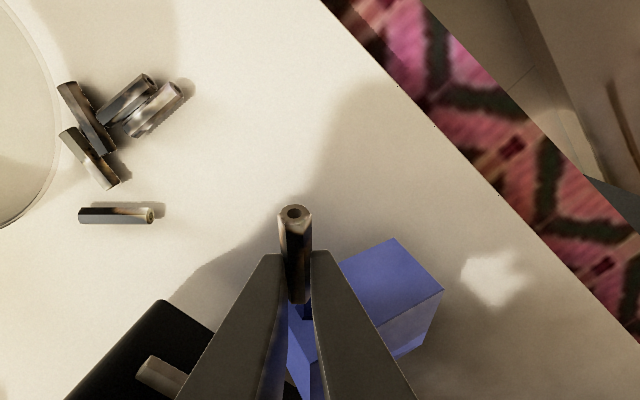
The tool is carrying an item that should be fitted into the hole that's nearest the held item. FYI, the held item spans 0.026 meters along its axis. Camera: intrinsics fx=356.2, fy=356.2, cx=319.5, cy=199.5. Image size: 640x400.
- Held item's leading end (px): [298, 294]
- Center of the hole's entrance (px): [311, 307]
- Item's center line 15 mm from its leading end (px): [296, 252]
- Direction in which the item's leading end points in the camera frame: [-0.01, 0.75, 0.66]
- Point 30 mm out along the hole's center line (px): [311, 223]
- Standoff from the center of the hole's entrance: 8.7 mm
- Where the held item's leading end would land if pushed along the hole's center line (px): [299, 314]
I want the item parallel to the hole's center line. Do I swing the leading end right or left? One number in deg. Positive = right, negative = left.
0
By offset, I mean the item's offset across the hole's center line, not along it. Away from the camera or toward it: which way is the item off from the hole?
toward
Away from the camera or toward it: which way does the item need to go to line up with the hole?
away
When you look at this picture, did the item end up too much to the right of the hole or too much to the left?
left
